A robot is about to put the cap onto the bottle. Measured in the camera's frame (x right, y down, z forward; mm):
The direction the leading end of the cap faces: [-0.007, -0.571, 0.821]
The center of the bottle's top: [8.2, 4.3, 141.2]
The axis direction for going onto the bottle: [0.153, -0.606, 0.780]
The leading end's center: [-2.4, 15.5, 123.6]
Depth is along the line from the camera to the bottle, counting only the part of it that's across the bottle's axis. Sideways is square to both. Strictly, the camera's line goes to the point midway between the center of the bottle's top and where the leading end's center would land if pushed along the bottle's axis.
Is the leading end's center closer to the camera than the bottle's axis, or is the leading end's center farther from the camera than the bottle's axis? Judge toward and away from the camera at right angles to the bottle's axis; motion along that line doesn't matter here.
Closer
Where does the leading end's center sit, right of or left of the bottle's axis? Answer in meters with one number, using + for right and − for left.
-0.0075
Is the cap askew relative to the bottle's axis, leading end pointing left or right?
Left
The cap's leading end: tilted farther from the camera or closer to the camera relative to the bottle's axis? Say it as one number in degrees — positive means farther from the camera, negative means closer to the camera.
4
